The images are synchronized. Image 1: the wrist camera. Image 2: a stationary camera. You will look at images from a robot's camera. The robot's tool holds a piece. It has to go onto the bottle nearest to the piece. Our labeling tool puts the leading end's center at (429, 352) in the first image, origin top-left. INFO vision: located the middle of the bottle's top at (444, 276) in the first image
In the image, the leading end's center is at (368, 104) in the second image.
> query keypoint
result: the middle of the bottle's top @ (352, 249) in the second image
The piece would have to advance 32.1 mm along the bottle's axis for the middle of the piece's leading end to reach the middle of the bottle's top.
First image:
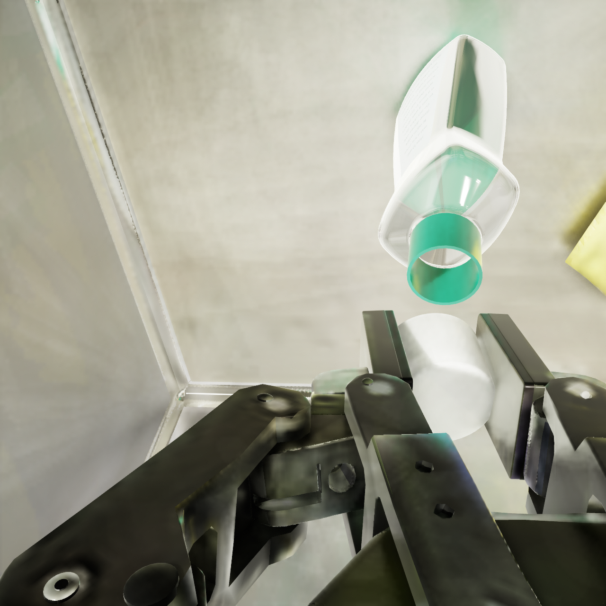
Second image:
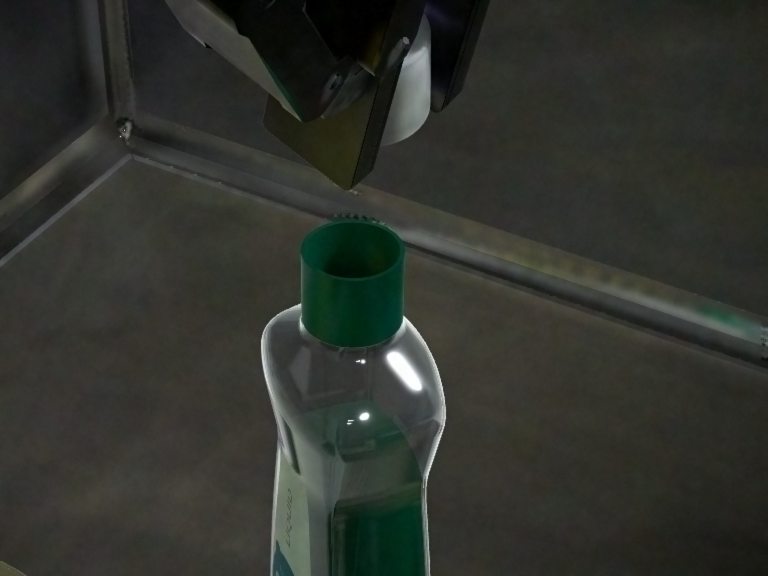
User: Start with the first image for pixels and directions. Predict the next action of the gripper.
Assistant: Swing the piece's back end 11 deg to the left and 6 deg away from the viewer, pivoting on its leading end. Move the piece 2.8 mm to the right and 1.3 mm away from the viewer. Then slide it straight on.
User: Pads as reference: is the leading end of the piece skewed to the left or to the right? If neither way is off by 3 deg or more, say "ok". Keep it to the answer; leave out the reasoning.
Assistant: ok
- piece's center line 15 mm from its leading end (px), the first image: (441, 394)
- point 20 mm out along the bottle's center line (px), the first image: (442, 324)
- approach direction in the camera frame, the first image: [0.17, -0.63, 0.76]
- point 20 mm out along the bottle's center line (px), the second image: (353, 163)
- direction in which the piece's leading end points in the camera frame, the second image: [0.01, 0.65, 0.76]
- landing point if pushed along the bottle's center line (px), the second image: (366, 244)
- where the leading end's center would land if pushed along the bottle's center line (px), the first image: (433, 272)
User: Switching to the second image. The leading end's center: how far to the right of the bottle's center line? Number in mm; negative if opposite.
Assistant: 2.6
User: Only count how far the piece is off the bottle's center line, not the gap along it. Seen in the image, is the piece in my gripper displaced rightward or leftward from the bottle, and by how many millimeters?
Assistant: Rightward, 2.6 mm
